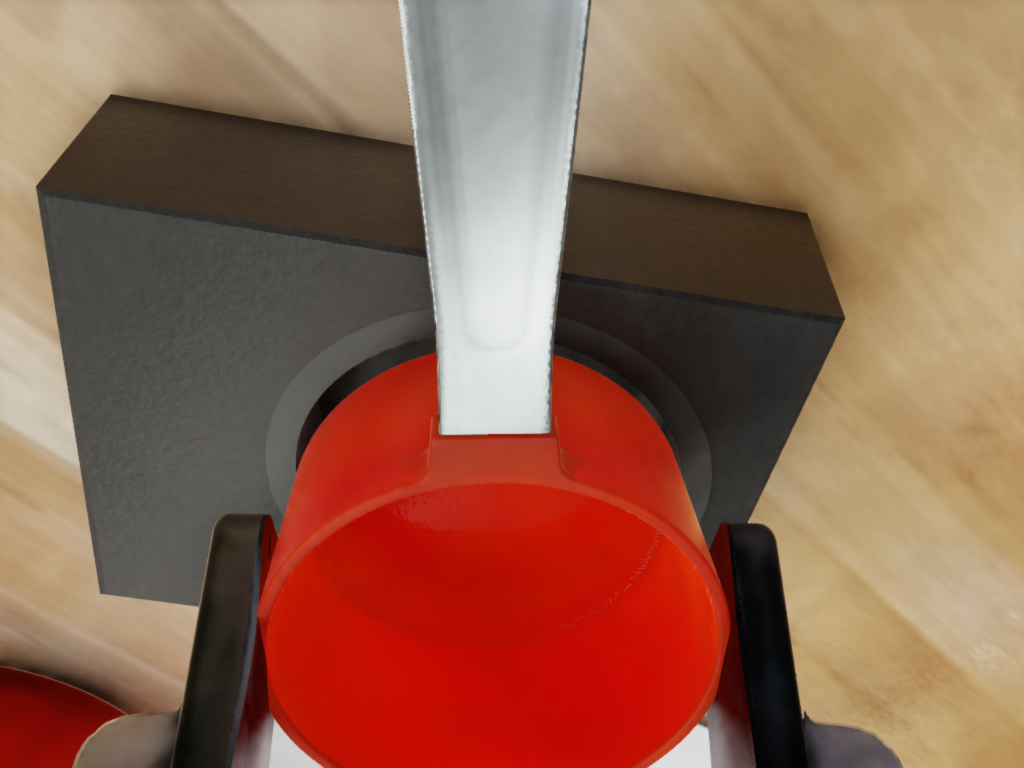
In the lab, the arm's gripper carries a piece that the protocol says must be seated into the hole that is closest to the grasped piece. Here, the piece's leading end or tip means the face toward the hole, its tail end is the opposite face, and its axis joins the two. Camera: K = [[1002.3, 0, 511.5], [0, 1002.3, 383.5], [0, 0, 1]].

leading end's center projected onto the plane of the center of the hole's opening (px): (492, 456)
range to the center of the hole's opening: 17.2 cm
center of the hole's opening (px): (487, 485)
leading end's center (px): (488, 505)

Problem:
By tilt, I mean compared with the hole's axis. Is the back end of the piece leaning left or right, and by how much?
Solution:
Right, 4°

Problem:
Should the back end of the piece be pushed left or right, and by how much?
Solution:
Left, 4°

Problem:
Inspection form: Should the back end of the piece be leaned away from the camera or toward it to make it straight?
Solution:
The back end should be leaned 9° away from the camera.

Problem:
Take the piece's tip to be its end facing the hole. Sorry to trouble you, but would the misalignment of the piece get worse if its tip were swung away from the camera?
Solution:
Yes
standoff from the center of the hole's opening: 11.0 mm
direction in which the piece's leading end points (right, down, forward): [-0.04, -0.53, 0.85]

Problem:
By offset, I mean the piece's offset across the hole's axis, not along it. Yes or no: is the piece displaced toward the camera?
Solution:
Yes
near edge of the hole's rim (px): (499, 333)
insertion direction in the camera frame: [0.04, -0.64, 0.76]
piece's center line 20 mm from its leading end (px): (491, 594)
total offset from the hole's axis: 7.0 mm
